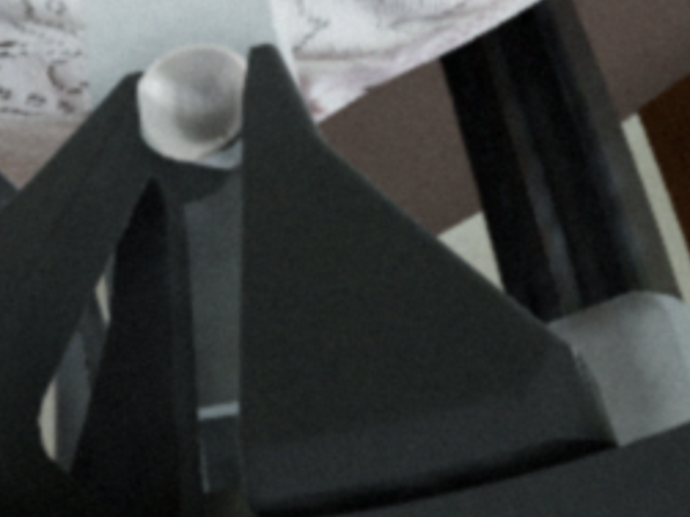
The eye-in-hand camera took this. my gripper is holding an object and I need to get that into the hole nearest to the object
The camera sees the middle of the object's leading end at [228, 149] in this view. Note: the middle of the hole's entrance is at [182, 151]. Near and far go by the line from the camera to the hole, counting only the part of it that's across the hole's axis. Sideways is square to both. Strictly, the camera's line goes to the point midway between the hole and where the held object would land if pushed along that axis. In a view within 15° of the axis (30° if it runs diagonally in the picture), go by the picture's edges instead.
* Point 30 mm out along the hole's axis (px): [117, 53]
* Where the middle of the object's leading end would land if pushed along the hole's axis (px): [229, 151]

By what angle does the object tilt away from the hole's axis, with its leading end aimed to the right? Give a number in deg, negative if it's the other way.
1
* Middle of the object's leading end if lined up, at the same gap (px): [181, 150]

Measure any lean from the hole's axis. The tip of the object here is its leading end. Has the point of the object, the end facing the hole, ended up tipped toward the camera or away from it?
Away from it

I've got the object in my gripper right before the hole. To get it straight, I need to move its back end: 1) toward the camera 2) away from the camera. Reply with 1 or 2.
2
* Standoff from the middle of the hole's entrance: 1 mm

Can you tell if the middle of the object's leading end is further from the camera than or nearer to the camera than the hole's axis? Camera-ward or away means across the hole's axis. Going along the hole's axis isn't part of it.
Nearer

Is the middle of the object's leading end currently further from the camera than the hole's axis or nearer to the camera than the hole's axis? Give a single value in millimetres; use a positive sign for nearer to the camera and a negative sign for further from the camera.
4
